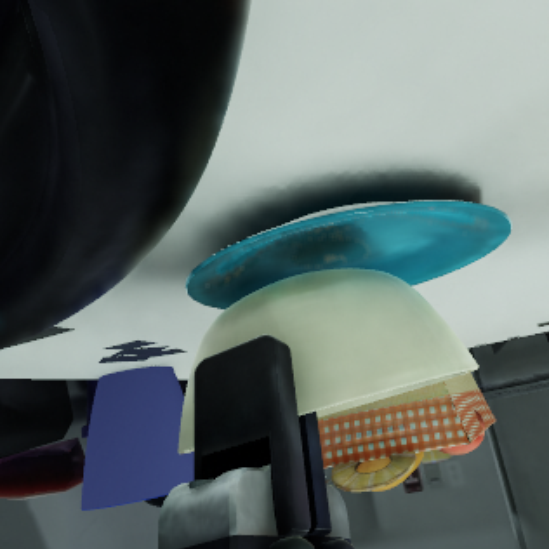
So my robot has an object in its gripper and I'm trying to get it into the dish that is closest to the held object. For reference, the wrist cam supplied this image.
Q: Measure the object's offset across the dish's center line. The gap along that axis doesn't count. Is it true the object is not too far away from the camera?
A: Yes

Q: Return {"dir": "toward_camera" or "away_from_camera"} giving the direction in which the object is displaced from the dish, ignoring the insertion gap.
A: {"dir": "toward_camera"}

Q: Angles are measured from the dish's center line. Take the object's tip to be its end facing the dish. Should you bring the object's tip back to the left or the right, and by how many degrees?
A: The right, 5°

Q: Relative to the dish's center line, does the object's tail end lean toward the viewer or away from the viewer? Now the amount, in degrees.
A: 1° toward
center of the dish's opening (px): [350, 269]
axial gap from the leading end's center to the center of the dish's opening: 4.1 mm
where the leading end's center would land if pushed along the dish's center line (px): [297, 274]
